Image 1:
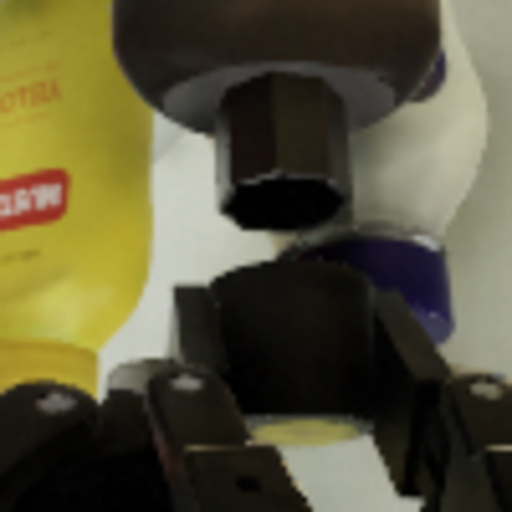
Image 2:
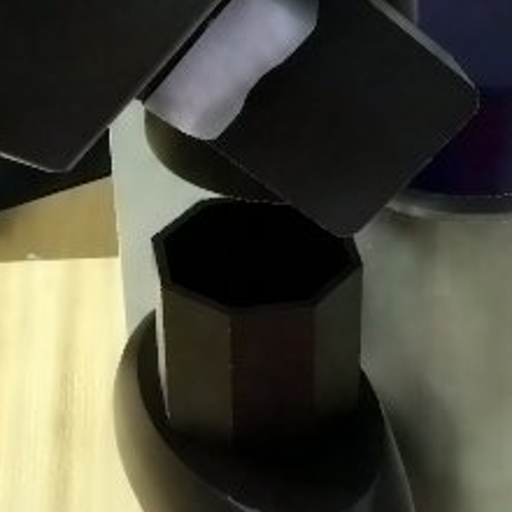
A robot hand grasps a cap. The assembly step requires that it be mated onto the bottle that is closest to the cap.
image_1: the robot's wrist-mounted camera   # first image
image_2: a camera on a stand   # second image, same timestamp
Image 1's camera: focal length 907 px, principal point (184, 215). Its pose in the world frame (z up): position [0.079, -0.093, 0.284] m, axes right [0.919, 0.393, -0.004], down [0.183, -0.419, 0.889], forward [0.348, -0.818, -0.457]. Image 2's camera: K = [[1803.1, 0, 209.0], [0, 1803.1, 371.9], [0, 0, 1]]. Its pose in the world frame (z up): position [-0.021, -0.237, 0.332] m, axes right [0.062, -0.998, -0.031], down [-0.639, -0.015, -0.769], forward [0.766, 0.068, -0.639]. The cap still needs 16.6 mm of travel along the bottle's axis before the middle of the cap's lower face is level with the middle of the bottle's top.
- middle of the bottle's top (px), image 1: (284, 205)
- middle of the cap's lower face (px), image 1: (286, 292)
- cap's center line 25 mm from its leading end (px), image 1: (293, 425)
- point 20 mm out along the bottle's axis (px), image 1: (289, 301)
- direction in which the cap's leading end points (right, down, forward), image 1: [0.00, -0.90, 0.44]
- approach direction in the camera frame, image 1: [0.00, -0.89, 0.46]
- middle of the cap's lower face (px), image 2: (281, 127)
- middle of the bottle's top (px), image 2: (255, 250)
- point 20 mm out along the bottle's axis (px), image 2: (252, 109)
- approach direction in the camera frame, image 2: [0.03, 0.77, 0.64]
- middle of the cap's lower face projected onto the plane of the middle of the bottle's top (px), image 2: (282, 243)
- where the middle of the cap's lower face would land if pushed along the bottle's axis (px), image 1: (282, 213)

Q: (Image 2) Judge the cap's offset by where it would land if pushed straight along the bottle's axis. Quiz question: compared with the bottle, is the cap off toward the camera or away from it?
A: Away from it

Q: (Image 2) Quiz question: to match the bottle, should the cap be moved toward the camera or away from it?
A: Toward it

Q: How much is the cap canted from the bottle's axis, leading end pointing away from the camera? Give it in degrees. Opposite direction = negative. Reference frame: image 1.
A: -0.9
